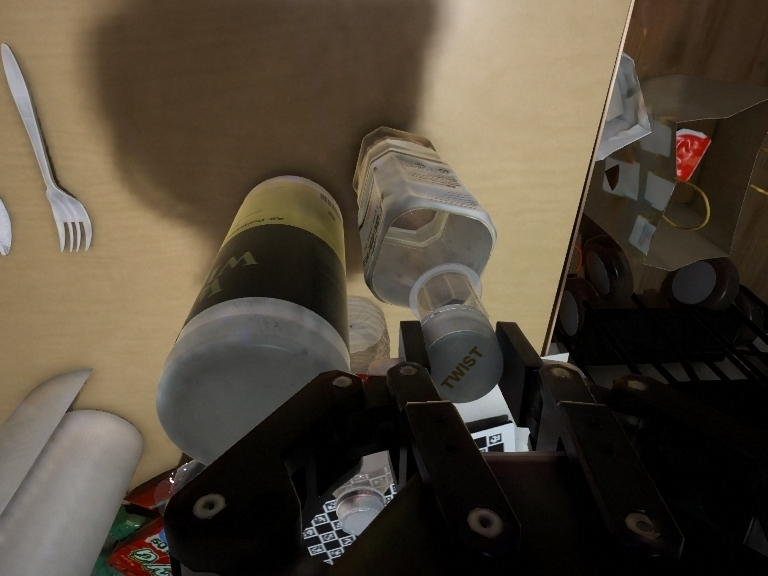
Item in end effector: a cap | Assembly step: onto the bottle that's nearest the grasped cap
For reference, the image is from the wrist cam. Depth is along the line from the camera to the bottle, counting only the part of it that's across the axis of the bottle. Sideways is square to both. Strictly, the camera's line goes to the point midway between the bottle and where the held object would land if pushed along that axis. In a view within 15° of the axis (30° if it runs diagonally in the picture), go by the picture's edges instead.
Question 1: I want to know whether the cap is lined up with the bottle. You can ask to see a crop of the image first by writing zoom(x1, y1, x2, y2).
zoom(370, 260, 510, 400)
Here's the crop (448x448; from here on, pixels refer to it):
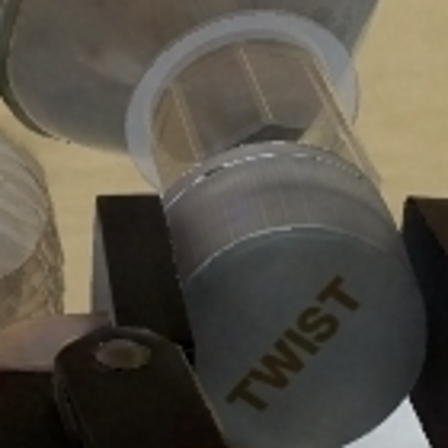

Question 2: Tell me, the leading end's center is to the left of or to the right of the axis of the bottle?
left

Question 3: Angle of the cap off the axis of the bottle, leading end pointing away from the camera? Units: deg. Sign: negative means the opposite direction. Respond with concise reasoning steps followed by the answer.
Leading end at [264, 258]
20 mm back along its center line: [294, 340]
If it were straight, that would be at [306, 370]
The difference has a component of 29.1 px nearer to the camera
At about 6.67 px/mm, that's 29.1 / 6.67 = 4.4 mm
Its tail end leans asin(4.4 / 20) = 13° that way, so its leading end points further from the camera
Answer: 13

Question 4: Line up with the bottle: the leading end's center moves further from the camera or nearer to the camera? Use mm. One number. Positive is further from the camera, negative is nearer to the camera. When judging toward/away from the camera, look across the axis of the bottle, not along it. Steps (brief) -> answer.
Leading end at [264, 258], bottle at [277, 202]
Gap along the axis ≈ 5.9 mm
Pushed straight on, it lands at [254, 230]
Its miss has a component of 18.3 px further from the camera
Scale that way ≈ 6.27 px/mm
Offset = 18.3 / 6.27 = 2.9 mm
Answer: -2.9

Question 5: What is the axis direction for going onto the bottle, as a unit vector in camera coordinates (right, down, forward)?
[-0.10, -0.52, 0.85]

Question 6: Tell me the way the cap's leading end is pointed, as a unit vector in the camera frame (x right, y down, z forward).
[-0.02, -0.33, 0.94]

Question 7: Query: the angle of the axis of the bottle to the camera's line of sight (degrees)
39

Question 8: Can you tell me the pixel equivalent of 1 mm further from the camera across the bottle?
6.3

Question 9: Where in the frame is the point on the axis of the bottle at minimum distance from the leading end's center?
[288, 230]
